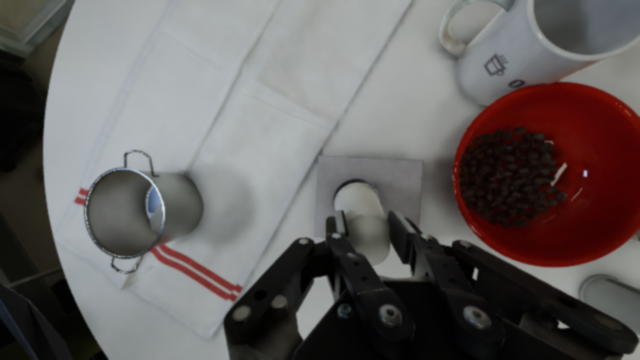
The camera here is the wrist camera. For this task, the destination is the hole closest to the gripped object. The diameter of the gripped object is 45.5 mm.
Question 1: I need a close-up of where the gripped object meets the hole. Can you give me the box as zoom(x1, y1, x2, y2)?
zoom(310, 160, 420, 270)
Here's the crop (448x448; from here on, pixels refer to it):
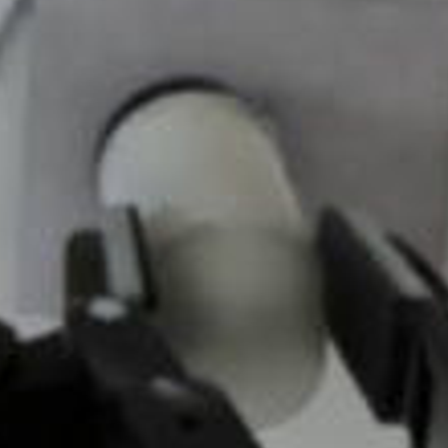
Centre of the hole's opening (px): (189, 173)
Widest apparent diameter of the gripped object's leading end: 187 px
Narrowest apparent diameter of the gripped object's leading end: 163 px
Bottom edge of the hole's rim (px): (189, 269)
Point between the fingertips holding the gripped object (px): (223, 250)
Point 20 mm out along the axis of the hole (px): (194, 184)
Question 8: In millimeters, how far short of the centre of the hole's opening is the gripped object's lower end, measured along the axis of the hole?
Hard to tell when looking along the axis: about 0 to 20 mm. A look from the side would help.
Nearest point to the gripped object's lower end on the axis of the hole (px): (192, 178)
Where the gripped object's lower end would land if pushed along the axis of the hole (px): (188, 172)
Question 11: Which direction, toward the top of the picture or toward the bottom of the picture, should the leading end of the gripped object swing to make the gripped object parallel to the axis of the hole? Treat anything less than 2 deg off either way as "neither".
Down
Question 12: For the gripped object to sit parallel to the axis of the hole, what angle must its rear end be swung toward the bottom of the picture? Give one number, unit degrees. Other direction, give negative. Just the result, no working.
-20.4
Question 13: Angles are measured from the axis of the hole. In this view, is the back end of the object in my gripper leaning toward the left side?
No
